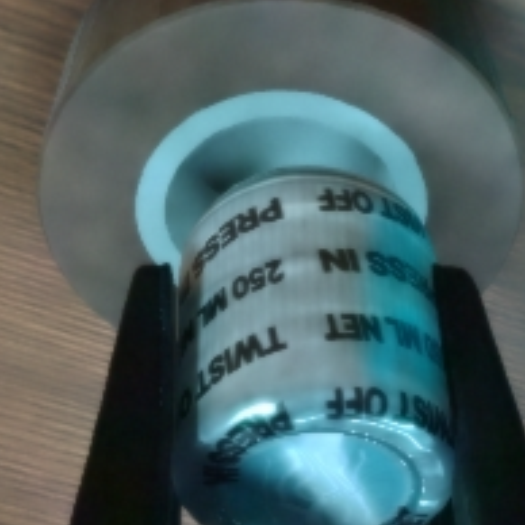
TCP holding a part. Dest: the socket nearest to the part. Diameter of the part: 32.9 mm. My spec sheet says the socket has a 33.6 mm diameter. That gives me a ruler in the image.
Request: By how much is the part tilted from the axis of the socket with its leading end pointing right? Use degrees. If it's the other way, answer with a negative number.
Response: 0

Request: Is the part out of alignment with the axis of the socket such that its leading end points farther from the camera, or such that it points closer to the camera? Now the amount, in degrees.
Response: 5 degrees closer

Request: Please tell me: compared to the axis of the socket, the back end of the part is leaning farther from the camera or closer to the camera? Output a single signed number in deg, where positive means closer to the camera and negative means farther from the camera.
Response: -5

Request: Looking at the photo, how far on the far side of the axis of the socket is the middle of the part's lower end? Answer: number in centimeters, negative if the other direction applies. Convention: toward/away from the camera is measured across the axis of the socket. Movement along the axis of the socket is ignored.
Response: -0.5
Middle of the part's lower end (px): (306, 248)
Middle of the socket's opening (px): (281, 213)
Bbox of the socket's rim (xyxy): [164, 116, 398, 298]
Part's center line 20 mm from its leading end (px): (311, 368)
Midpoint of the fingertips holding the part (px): (313, 291)
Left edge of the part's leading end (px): (188, 251)
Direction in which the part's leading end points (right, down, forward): [-0.02, -0.65, 0.76]
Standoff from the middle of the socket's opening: 1.3 cm
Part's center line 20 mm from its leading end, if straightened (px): (310, 359)
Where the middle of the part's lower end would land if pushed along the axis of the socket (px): (304, 187)
